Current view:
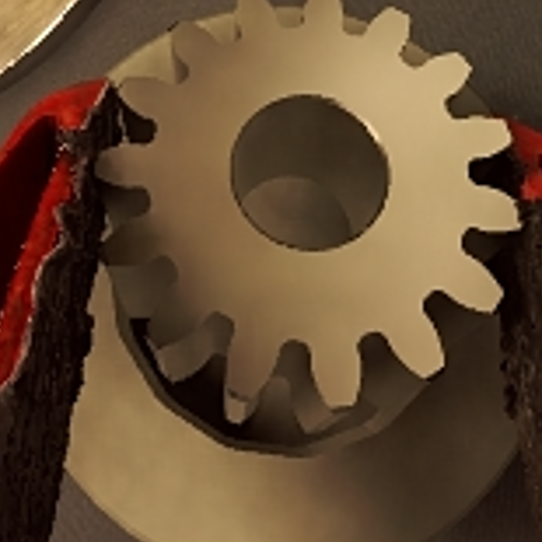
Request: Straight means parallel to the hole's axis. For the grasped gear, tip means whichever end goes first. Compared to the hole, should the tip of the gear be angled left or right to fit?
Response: Right.
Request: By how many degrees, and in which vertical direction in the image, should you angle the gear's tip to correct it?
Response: 7.1° up
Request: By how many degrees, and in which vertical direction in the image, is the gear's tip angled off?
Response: 7.1° down
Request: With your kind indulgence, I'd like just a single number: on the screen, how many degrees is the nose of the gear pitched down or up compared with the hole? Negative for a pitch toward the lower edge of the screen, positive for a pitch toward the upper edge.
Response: -7.1°
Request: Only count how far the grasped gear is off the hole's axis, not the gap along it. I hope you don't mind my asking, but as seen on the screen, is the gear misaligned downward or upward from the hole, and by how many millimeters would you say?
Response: Upward, 1 mm
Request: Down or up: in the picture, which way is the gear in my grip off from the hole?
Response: up
